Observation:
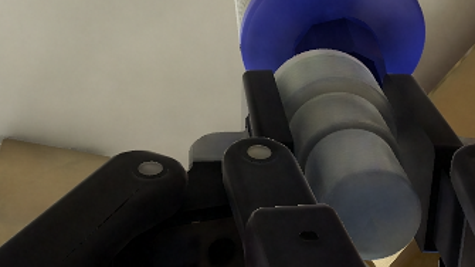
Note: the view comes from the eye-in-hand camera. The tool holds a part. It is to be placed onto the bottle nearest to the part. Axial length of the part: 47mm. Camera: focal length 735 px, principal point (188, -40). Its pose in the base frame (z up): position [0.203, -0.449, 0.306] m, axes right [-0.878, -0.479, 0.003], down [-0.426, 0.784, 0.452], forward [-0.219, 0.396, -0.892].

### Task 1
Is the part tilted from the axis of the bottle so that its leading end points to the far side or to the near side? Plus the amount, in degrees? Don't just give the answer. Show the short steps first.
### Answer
If it were straight, the part would be seen about 39° from end-on
It's seen about 25° from end-on
Its back end leans 39 - 25 = 14° to the near side, so its leading end points to the far side
Answer: 14° to the far side

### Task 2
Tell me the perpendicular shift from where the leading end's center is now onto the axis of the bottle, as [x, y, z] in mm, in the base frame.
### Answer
[-8.8, -1.4, 0.0]

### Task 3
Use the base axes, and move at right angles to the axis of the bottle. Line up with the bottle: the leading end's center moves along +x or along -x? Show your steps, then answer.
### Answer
Move right ≈ 7.0 mm, along [-0.69, -0.73, 0.00]
Move to the far side ≈ 5.4 mm, along [-0.73, 0.69, 0.00]
x: 7.0 × -0.69 + 5.4 × -0.73 = -8.8 mm
Answer: -x

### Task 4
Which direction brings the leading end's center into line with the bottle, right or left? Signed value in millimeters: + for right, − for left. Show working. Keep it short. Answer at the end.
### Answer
Leading end at (321, 104), bottle at (345, 84)
Gap along the axis ≈ 11.9 mm
Pushed straight on, it lands at (313, 74)
Its miss has a component of 28.4 px left
Scale that way ≈ 4.05 px/mm
Offset = 28.4 / 4.05 = 7.0 mm
Answer: +7.0

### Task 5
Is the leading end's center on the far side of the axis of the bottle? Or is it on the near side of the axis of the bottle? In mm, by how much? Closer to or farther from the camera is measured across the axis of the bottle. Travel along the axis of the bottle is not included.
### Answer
5.4 mm to the near side

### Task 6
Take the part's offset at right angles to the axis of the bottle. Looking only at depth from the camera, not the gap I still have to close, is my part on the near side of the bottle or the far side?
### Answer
It's on the near side.

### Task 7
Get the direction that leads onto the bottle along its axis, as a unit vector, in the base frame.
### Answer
[0.00, 0.00, -1.00]

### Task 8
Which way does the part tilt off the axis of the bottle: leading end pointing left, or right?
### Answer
left

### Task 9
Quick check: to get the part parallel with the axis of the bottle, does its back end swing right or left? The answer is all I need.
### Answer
left

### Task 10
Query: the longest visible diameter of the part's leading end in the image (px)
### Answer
118

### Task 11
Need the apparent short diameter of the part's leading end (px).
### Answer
109

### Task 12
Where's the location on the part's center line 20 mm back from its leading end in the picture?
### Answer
(337, 143)

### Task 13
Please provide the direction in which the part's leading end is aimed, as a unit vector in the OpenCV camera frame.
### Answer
[0.00, -0.21, 0.98]
